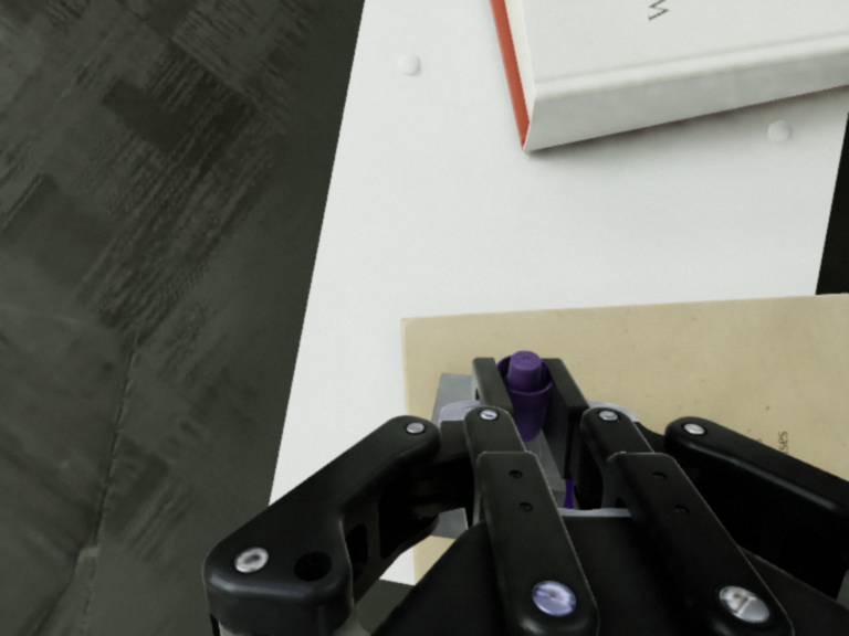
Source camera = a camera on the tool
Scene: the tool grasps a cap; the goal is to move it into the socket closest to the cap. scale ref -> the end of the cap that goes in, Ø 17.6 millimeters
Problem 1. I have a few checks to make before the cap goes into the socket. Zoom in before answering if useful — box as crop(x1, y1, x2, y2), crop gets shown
crop(420, 310, 610, 500)
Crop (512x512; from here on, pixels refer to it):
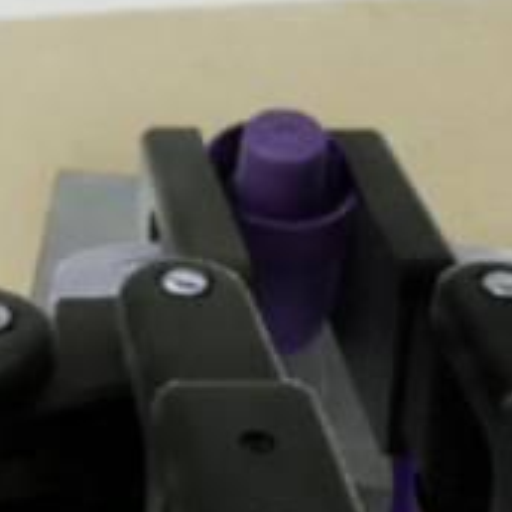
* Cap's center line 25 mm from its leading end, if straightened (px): (282, 147)
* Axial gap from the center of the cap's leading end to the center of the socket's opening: 10.9 mm
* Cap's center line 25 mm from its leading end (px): (282, 158)

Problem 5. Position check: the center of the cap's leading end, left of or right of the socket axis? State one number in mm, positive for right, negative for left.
0.3
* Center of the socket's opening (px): (249, 371)

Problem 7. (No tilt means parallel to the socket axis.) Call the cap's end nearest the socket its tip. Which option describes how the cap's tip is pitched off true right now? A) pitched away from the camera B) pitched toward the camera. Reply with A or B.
A

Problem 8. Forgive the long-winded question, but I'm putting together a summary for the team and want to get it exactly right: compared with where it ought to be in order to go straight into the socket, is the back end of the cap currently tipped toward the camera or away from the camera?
Toward
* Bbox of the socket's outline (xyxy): [173, 316, 327, 430]
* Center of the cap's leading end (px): (261, 307)
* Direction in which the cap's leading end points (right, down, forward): [0.01, 0.80, 0.60]
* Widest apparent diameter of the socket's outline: 156 px
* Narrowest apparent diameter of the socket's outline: 112 px
